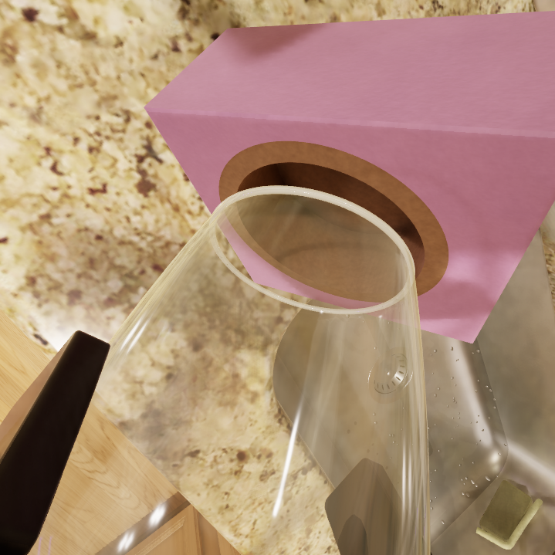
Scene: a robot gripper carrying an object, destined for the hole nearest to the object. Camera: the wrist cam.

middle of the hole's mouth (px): (324, 240)
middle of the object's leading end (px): (308, 261)
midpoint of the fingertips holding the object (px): (235, 410)
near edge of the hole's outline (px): (354, 177)
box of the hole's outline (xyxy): [236, 162, 424, 293]
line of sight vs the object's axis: 58°
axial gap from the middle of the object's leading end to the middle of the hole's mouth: 20.8 mm
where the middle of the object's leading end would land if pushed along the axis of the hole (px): (329, 216)
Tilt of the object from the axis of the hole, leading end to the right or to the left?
left
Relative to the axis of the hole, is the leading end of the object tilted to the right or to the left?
left
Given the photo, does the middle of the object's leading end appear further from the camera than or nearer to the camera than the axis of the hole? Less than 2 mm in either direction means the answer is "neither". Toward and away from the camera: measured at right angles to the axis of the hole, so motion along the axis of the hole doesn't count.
nearer
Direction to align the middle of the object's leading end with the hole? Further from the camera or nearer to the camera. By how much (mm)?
further, 16.8 mm
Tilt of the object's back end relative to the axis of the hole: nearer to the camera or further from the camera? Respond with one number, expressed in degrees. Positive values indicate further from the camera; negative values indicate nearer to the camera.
-4
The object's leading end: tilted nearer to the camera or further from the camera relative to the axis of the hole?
further
